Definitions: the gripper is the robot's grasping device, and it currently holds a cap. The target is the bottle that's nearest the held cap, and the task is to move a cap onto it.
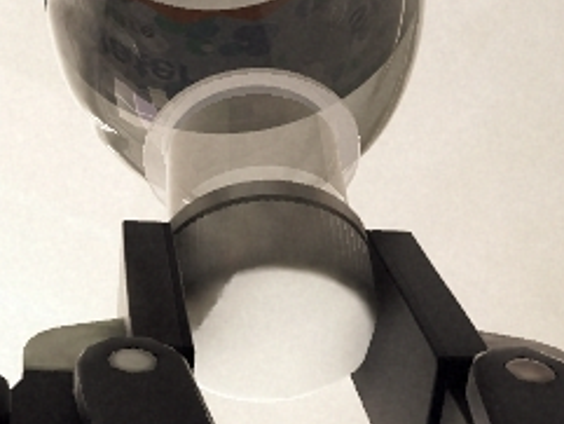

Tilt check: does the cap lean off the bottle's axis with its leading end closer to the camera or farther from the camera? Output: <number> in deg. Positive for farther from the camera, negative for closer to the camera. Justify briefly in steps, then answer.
If it were straight, the cap would be seen about 47° from end-on
It's seen about 46° from end-on
Its back end leans 47 - 46 = 1° closer to the camera, so its leading end points farther from the camera
=> 1
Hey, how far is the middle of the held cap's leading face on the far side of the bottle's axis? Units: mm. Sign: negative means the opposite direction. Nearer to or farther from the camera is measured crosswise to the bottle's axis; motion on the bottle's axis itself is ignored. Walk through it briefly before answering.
Leading end at (261, 258), bottle at (251, 161)
Gap along the axis ≈ 15.0 mm
Pushed straight on, it lands at (253, 185)
Its miss has a component of 24.3 px farther from the camera
Scale that way ≈ 4.93 px/mm
Offset = 24.3 / 4.93 = 4.9 mm
=> 4.9
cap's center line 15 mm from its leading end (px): (269, 339)
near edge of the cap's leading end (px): (252, 179)
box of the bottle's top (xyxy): [143, 75, 360, 237]
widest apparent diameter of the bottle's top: 218 px
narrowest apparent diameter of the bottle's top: 160 px
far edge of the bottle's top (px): (259, 237)
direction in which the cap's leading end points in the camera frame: [0.02, -0.69, 0.72]
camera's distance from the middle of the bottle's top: 18.2 cm
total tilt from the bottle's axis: 0 deg
